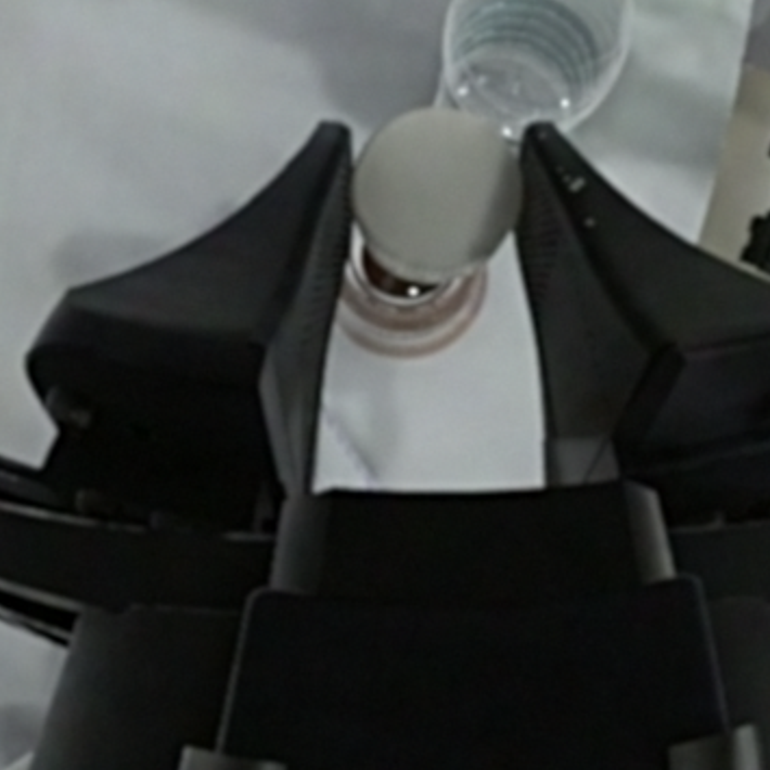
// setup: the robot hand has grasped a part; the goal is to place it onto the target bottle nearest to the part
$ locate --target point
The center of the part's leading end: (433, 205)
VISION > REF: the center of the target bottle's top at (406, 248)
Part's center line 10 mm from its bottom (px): (435, 192)
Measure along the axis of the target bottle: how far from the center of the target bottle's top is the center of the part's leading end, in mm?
Can't tell exactly from nearly end-on: about 0 to 9 mm. A side view would help.
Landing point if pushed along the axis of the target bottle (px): (433, 207)
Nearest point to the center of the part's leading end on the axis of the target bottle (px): (406, 247)
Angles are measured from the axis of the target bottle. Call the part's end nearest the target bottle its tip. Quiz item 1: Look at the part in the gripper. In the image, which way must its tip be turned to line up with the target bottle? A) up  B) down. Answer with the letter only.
A
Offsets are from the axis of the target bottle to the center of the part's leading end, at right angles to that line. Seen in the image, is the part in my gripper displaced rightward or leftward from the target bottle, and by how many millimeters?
Rightward, 6 mm
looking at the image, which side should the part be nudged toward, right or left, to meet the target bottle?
left
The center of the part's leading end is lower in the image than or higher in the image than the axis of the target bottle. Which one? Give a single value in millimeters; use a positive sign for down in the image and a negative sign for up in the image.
-8
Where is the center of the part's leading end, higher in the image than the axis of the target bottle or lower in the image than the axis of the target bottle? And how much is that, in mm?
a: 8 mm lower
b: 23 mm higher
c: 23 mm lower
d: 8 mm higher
d
